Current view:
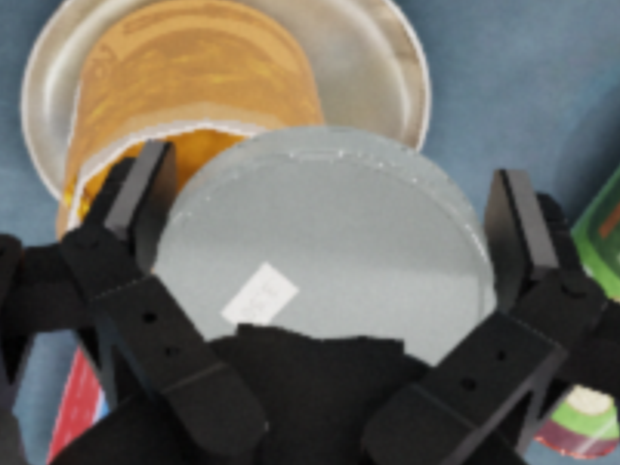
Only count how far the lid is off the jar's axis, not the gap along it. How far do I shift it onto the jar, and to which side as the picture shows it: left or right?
31 mm to the left
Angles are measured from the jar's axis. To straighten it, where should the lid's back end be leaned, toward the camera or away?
It should be leaned away from the camera.
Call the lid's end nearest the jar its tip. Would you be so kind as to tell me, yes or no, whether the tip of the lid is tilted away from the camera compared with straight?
Yes
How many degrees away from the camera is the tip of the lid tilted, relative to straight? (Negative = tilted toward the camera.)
14.7°
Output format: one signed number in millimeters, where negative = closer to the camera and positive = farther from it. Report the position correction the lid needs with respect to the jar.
5
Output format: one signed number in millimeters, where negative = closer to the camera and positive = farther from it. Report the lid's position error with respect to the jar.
-5
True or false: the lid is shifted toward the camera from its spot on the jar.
True
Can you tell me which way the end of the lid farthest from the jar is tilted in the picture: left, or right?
Left
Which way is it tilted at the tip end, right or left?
right
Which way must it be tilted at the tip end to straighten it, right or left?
left
